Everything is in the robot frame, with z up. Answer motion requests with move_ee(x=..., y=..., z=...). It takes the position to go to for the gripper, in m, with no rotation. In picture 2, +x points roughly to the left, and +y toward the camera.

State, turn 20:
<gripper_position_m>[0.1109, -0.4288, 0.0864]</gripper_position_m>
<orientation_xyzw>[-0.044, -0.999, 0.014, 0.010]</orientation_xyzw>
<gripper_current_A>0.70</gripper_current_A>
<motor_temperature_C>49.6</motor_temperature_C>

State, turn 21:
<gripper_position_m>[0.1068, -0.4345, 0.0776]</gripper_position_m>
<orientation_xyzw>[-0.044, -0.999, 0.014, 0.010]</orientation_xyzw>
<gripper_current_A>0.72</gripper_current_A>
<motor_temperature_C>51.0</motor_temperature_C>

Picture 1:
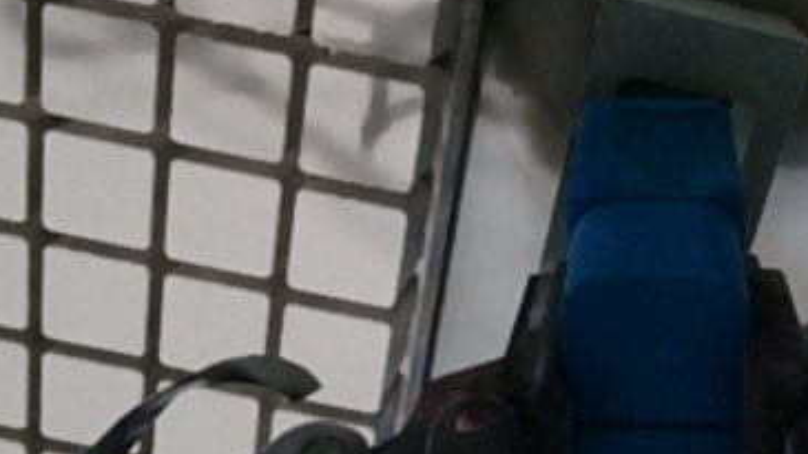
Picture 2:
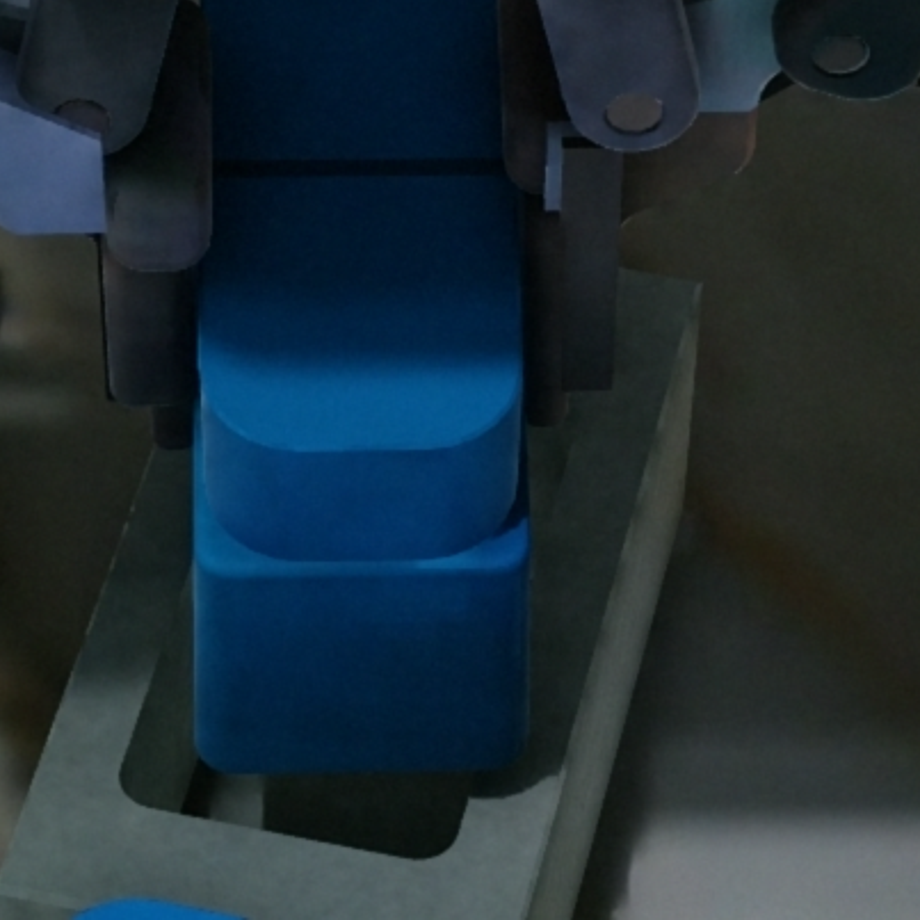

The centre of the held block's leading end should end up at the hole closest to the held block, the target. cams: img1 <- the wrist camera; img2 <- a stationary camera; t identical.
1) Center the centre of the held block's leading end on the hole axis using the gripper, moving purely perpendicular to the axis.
move_ee(x=0.1068, y=-0.4319, z=0.0776)
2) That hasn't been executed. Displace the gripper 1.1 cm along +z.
move_ee(x=0.1068, y=-0.4345, z=0.0886)
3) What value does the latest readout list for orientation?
[-0.044, -0.999, 0.014, 0.010]
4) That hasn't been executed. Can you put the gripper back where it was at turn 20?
move_ee(x=0.1109, y=-0.4288, z=0.0864)
